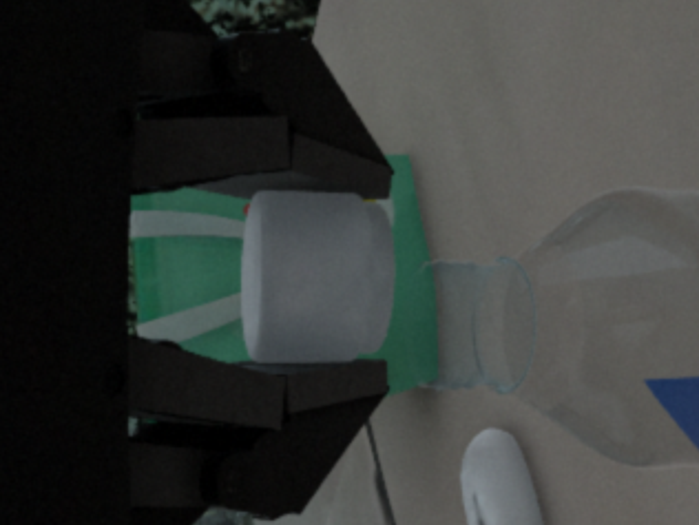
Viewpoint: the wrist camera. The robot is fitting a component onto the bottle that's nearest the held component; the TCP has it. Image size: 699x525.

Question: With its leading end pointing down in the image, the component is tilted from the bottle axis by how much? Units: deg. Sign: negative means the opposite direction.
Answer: 0
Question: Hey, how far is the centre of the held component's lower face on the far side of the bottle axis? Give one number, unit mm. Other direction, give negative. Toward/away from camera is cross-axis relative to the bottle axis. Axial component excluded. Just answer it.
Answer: -1.9
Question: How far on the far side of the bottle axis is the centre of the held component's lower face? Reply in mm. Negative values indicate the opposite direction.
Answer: -1.9
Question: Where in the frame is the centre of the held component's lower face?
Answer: (373, 277)
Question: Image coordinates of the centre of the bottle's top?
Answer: (431, 325)
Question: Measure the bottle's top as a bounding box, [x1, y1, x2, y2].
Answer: [409, 258, 456, 390]
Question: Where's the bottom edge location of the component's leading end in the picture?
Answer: (372, 353)
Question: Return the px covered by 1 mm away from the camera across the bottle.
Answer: 1.8
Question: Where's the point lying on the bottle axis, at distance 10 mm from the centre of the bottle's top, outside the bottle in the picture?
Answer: (385, 325)
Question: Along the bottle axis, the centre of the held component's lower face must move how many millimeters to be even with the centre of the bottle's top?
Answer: 13.3 mm
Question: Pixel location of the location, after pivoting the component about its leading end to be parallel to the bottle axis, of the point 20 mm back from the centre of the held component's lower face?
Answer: (273, 275)
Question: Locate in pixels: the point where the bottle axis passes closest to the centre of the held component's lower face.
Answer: (369, 325)
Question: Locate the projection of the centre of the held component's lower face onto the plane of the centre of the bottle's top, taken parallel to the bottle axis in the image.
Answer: (435, 279)
